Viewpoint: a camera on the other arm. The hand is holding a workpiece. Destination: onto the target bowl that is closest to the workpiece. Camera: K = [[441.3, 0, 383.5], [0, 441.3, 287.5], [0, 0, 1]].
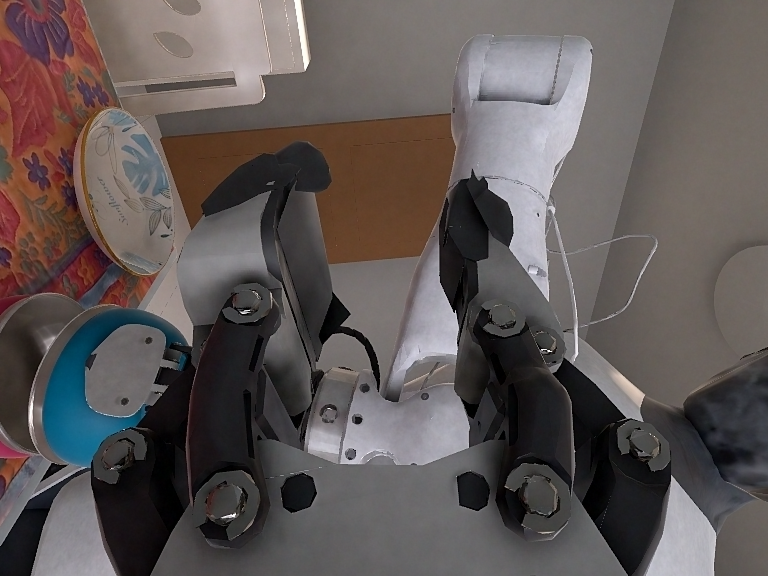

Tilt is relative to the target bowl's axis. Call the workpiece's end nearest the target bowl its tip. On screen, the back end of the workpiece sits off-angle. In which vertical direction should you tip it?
Up
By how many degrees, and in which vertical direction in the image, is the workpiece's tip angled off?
14° up
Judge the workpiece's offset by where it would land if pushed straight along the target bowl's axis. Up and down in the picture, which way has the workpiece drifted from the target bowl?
Down
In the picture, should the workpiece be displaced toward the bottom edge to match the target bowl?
No
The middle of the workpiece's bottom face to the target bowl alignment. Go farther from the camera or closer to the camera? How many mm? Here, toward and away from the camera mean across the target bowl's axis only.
6.2 mm closer
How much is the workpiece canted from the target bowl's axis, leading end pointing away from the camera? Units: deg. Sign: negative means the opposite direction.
+2
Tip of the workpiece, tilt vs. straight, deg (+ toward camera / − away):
-2°
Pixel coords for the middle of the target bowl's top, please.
(57, 371)
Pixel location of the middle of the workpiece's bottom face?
(94, 381)
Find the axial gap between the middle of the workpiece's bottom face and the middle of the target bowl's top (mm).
24.6
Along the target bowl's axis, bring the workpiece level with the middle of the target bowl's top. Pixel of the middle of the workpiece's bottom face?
(63, 384)
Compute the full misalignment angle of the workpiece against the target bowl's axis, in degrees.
14
